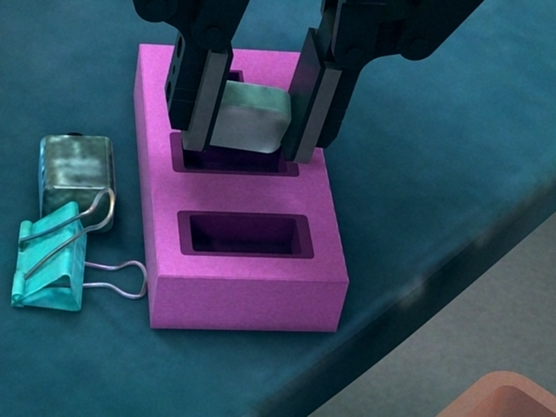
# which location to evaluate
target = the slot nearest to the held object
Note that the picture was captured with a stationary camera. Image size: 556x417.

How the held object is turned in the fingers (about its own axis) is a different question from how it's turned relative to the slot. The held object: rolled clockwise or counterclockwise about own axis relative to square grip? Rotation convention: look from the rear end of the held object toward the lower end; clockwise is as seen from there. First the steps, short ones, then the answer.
Across its lower end, its midline runs from (195, 130) to (274, 142)
Square in the fingers, that would run from (195, 131) to (274, 141)
So it's rolled about 2° clockwise
Final answer: clockwise
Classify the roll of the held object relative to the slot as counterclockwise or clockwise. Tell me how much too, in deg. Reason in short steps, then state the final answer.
Across its lower end, its midline runs from (195, 130) to (274, 142)
Matched to the slot, that would run from (195, 132) to (274, 140)
So it's rolled about 2° clockwise
Final answer: clockwise, 2 degrees
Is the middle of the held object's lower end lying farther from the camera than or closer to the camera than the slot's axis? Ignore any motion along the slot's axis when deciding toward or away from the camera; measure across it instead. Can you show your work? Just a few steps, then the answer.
Lower end at (235, 136), slot at (234, 154)
Gap along the axis ≈ 3.6 mm
Pushed straight in, it lands at (233, 145)
Its miss has a component of 9.0 px farther from the camera
Scale that way ≈ 2.04 px/mm
Offset = 9.0 / 2.04 = 4.4 mm
Final answer: farther
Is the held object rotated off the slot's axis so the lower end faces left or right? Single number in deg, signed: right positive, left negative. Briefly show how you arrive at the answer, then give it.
Lower end at (235, 136)
20 mm back along its center line: (251, 97)
If it were straight, that would be at (244, 87)
The difference has a component of 9.0 px right
At about 3.26 px/mm, that's 9.0 / 3.26 = 2.8 mm
Its rear end leans asin(2.8 / 20) = 8° that way, so its lower end points left
Final answer: -8
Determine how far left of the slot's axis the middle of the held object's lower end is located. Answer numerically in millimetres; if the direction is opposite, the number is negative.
+0.6
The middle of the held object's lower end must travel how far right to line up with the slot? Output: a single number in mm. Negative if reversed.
+0.6
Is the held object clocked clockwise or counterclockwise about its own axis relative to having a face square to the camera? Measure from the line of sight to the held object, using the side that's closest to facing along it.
counterclockwise
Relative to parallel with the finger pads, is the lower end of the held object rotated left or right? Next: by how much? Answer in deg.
right, 1 degree
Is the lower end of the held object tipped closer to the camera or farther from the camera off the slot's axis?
farther
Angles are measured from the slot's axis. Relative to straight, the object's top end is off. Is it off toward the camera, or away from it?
toward
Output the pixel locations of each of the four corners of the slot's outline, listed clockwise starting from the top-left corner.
(180, 135), (282, 140), (288, 172), (184, 168)
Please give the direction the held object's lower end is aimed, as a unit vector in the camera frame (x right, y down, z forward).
[-0.27, 0.55, 0.79]
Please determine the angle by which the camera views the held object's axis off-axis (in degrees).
40 degrees
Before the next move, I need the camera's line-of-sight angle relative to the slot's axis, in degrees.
49 degrees
